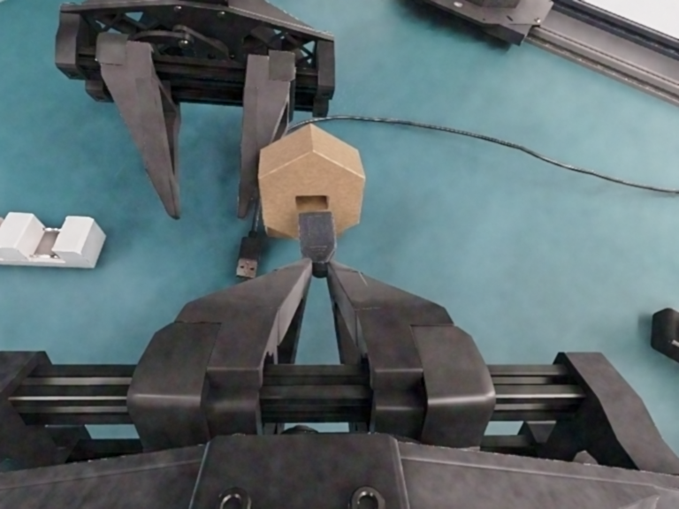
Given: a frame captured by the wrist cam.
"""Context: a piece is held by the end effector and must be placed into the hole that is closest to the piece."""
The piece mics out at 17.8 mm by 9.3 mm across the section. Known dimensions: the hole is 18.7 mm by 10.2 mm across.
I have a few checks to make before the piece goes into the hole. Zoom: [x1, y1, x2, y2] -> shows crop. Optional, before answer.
[230, 140, 380, 290]
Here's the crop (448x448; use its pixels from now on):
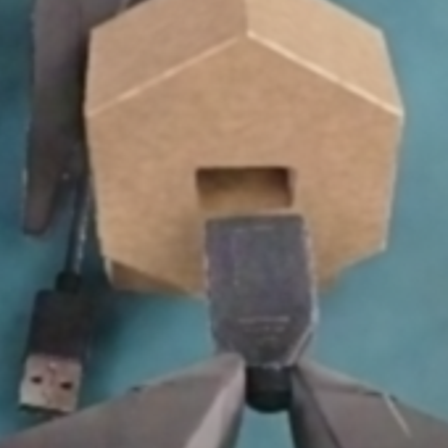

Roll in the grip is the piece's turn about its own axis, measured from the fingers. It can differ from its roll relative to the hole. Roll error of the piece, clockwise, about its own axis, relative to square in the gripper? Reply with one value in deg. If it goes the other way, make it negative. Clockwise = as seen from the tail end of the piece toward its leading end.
0

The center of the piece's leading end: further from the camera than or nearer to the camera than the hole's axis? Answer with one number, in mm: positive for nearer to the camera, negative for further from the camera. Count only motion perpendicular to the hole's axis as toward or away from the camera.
3

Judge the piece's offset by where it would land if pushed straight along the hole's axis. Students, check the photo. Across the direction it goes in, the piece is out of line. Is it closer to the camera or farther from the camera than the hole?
Closer

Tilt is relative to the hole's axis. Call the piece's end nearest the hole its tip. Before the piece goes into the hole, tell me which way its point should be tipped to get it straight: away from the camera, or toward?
Away

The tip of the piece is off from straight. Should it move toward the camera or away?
away

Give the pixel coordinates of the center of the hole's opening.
(246, 188)

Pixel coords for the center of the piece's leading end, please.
(254, 230)

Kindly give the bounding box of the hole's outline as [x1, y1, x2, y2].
[194, 165, 297, 211]

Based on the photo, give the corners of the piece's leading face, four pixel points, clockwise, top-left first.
(203, 214), (305, 210), (303, 245), (205, 249)

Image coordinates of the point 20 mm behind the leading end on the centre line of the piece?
(262, 325)

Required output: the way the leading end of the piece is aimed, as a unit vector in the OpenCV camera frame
[-0.10, -0.82, 0.56]

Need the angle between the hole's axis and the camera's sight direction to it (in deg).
38

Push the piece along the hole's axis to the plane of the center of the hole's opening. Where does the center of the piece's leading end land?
(249, 176)

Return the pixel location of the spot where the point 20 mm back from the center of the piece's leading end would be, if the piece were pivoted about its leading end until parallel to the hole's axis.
(262, 312)
